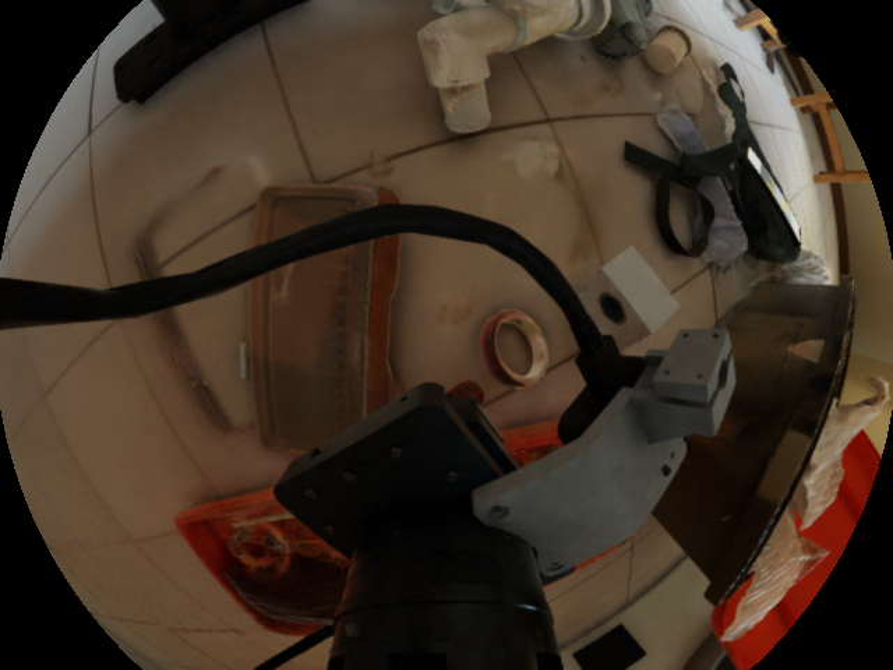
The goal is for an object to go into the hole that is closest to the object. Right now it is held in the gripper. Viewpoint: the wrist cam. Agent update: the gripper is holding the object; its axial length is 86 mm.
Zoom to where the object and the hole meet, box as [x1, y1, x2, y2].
[420, 240, 660, 480]
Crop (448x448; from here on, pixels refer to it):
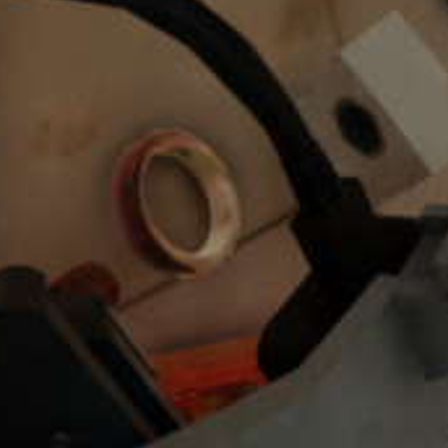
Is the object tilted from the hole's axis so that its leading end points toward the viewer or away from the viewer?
Toward
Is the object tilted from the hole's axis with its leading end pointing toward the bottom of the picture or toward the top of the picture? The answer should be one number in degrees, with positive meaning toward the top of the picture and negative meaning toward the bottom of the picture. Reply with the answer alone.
1
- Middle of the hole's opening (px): (358, 128)
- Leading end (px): (114, 274)
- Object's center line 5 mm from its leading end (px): (101, 283)
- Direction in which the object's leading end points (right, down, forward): [0.81, -0.59, -0.04]
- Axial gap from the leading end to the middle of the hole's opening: 100.9 mm
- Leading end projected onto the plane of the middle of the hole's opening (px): (341, 105)
